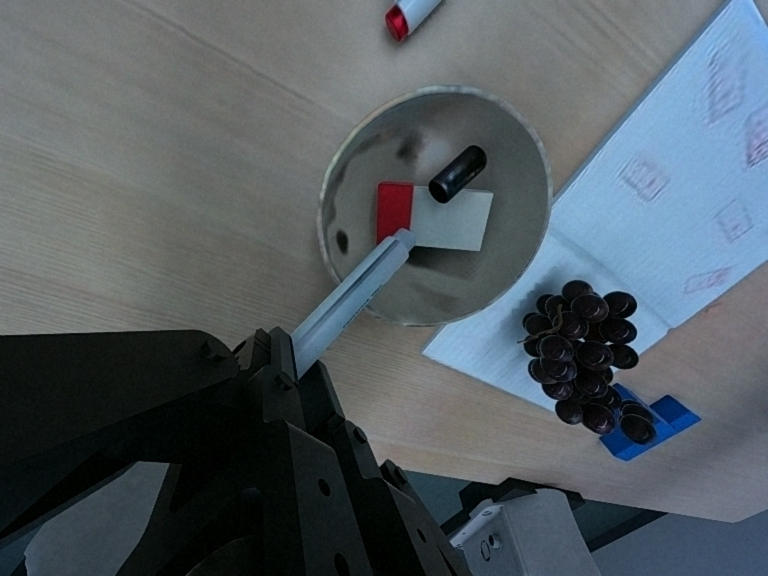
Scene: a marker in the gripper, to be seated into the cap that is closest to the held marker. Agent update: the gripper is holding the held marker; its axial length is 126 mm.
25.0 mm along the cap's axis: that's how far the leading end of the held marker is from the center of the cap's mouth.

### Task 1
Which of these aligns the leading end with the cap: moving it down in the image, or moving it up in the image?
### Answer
up
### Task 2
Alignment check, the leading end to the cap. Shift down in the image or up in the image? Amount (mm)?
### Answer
up, 6 mm
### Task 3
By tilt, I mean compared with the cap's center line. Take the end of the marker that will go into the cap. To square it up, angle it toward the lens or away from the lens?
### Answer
Toward the lens
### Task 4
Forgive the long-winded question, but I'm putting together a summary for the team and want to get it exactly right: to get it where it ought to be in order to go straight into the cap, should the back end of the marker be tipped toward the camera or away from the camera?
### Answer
Away
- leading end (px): (413, 230)
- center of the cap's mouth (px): (437, 192)
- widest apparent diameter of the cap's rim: 24 px
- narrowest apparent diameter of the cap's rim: 13 px
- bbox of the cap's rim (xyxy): [428, 182, 446, 202]
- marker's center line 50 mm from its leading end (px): (347, 300)
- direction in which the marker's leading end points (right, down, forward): [0.63, -0.71, 0.32]
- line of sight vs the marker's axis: 57.3°
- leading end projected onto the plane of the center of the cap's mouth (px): (446, 200)
